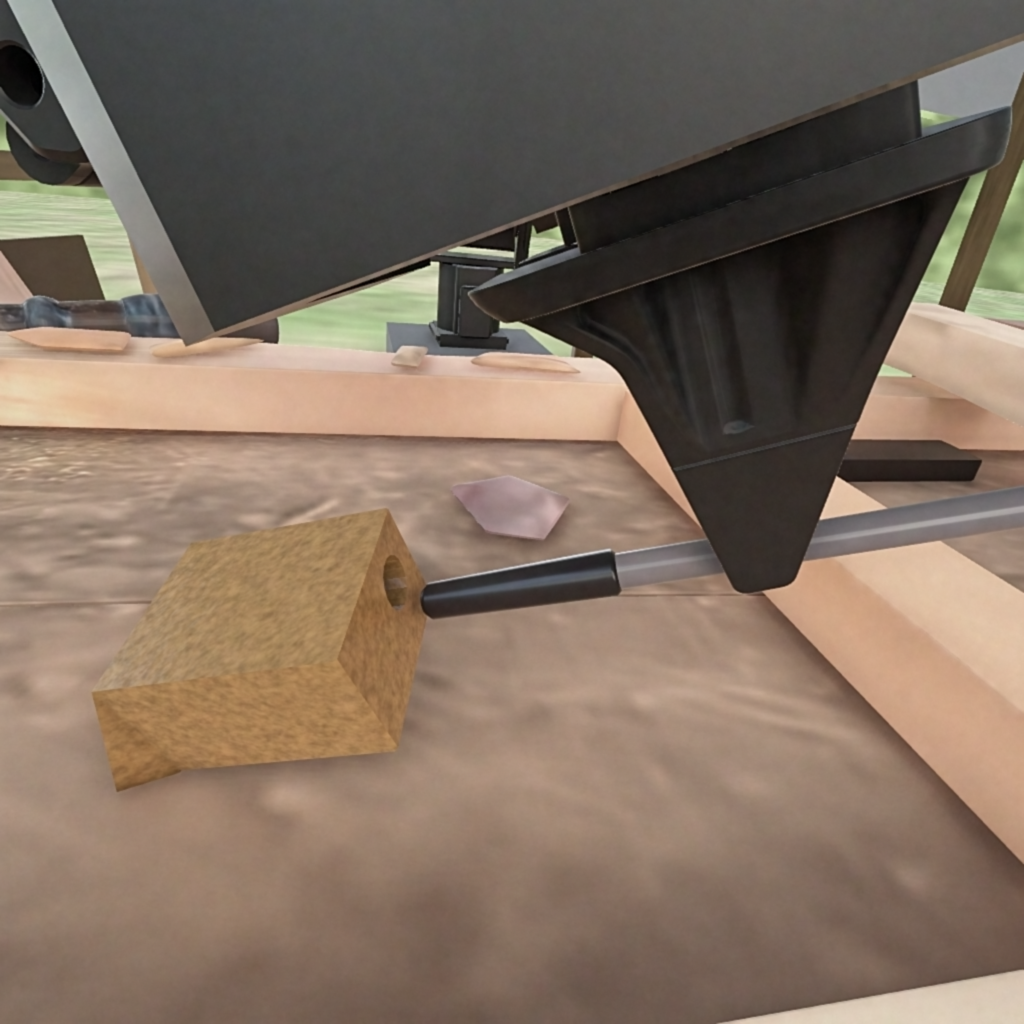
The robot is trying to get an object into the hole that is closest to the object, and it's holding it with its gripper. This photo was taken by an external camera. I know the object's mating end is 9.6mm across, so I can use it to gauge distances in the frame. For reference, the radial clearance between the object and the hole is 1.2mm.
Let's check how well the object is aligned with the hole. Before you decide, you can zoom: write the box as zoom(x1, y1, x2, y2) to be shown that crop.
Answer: zoom(300, 450, 550, 700)
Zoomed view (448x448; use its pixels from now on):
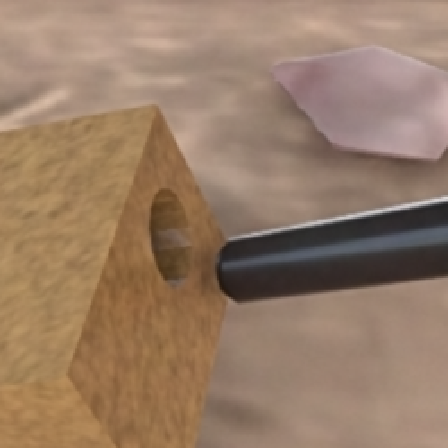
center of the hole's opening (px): (171, 237)
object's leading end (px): (225, 272)
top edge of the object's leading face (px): (220, 239)
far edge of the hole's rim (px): (190, 235)
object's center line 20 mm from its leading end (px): (378, 248)
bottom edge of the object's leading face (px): (230, 306)
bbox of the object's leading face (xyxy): [211, 239, 238, 306]
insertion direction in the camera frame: [-0.96, 0.16, 0.22]
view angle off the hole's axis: 66°
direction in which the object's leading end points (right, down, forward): [-0.95, 0.18, 0.24]
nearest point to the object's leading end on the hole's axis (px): (204, 232)
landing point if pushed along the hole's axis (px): (192, 277)

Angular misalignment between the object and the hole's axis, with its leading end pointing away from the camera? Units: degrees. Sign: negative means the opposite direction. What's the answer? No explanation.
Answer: 2

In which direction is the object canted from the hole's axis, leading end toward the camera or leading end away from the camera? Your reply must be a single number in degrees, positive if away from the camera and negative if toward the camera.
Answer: 2

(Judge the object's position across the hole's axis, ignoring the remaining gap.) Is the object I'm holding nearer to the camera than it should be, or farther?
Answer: It's farther than it should be.

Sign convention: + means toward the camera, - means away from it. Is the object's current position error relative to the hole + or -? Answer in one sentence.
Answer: The error is -.
